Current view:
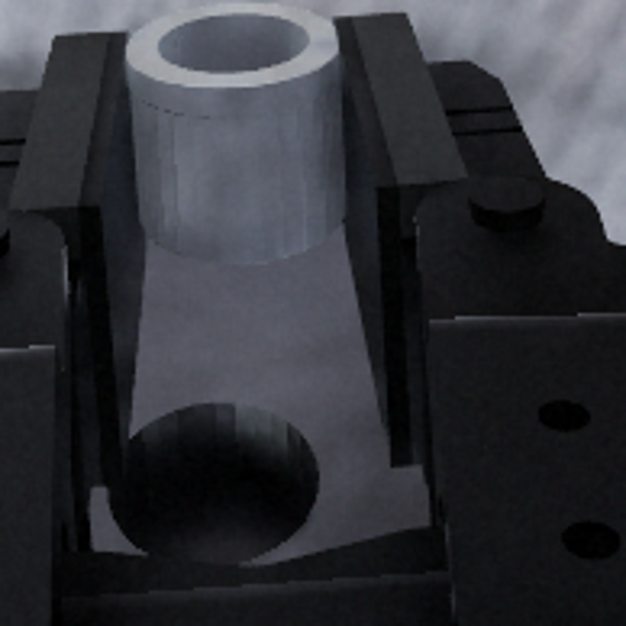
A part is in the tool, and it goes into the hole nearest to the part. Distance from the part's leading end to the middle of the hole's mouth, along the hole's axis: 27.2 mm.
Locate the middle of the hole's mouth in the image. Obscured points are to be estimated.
[213, 480]
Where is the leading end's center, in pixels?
[243, 214]
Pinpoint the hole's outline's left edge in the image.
[107, 490]
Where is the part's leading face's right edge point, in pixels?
[347, 206]
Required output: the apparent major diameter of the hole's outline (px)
212
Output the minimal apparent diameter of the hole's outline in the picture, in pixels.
163
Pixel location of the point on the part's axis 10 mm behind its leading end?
[237, 111]
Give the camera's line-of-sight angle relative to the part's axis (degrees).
62
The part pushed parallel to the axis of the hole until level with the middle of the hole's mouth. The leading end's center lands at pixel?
[261, 448]
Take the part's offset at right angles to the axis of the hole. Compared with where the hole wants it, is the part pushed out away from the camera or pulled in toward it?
Pushed out
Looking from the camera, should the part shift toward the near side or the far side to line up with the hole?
Near side
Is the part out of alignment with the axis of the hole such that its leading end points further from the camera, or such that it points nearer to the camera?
nearer
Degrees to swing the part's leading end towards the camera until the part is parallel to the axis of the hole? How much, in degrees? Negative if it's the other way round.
-9
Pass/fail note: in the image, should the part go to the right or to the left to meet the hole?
To the left
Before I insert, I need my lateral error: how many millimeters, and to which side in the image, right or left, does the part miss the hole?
4.8 mm, right
